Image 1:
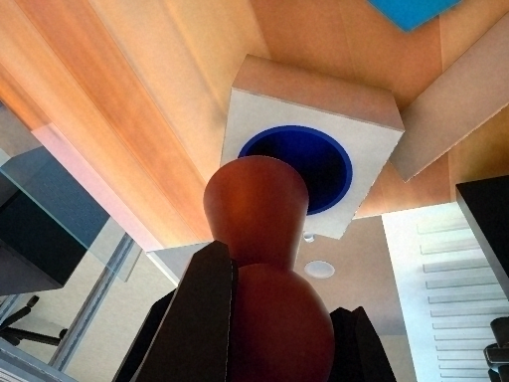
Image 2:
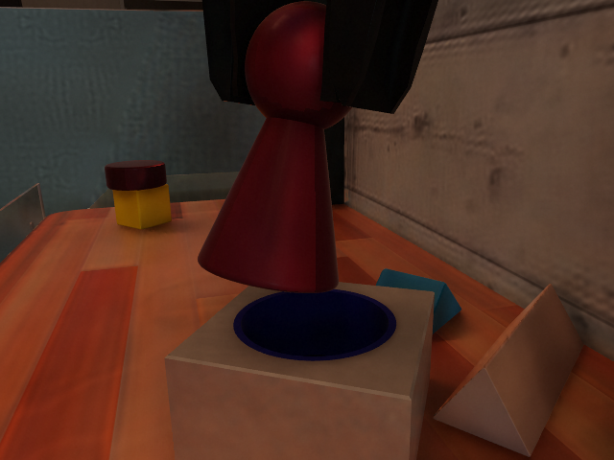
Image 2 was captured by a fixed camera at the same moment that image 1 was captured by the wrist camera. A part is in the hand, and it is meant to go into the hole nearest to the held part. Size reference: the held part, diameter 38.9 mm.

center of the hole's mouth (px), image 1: (292, 176)
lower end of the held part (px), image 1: (255, 201)
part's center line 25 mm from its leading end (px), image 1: (258, 246)
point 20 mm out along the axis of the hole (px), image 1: (288, 212)
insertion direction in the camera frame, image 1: [0.16, -0.66, 0.73]
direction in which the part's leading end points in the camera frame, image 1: [-0.03, -0.53, 0.85]
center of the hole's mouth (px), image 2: (314, 318)
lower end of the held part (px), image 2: (268, 273)
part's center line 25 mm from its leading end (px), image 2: (284, 184)
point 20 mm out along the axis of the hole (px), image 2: (313, 251)
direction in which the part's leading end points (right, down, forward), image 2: [-0.19, 0.98, 0.11]
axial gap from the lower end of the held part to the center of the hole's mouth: 14.2 mm
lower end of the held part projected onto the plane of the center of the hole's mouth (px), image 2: (270, 320)
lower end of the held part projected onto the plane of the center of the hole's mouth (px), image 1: (261, 177)
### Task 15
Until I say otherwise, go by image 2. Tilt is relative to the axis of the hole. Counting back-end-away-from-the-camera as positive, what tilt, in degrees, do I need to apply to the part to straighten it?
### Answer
-9 degrees
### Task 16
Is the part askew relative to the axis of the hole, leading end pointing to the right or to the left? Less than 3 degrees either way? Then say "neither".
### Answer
left
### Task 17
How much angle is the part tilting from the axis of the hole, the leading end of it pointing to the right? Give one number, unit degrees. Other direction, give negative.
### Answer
-12
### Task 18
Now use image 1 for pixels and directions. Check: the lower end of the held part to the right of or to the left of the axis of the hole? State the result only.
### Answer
left
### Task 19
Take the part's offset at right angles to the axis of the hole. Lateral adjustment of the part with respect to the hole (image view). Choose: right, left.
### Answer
Right
